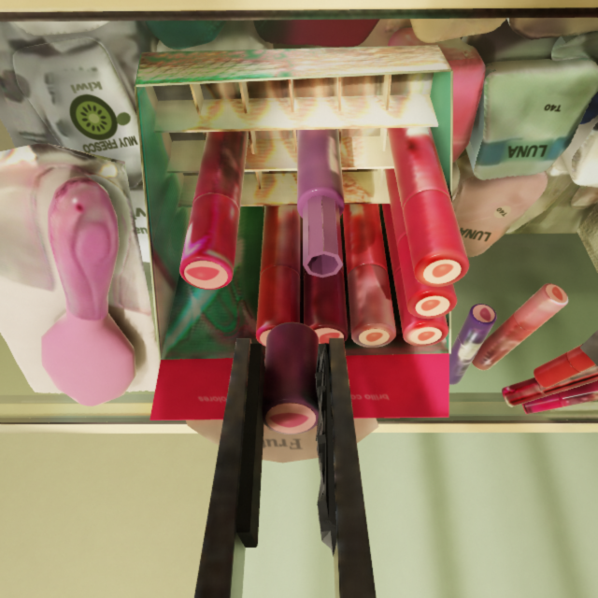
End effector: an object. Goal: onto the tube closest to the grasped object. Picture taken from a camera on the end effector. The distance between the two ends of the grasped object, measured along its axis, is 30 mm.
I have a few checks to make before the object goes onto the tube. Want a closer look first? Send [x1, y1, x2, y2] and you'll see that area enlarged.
[150, 150, 440, 440]
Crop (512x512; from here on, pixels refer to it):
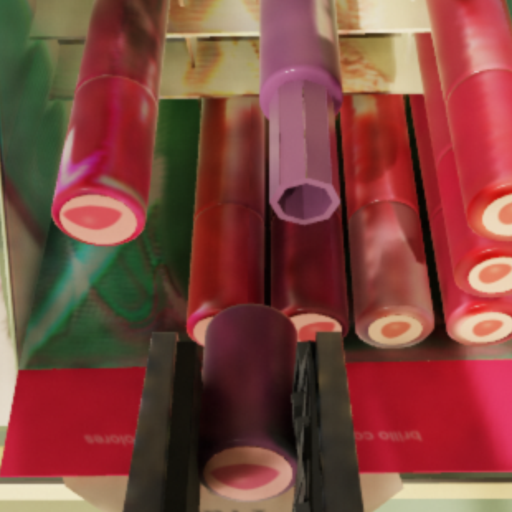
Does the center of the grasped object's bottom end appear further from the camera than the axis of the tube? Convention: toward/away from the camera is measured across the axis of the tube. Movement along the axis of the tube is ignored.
Yes
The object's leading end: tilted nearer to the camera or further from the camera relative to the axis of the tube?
Further
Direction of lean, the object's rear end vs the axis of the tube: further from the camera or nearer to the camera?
Nearer
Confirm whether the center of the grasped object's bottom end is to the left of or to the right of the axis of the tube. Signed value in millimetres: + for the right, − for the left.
-10.0
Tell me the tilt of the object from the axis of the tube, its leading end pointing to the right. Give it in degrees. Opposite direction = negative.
0.0
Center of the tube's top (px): (304, 202)
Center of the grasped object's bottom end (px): (251, 335)
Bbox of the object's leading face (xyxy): [204, 301, 297, 367]
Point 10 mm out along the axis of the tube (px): (306, 245)
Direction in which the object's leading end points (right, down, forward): [0.01, -0.64, 0.76]
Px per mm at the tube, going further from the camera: 3.6
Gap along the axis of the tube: 19.0 mm
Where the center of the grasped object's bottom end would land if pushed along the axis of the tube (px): (252, 253)
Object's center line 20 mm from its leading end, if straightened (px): (250, 436)
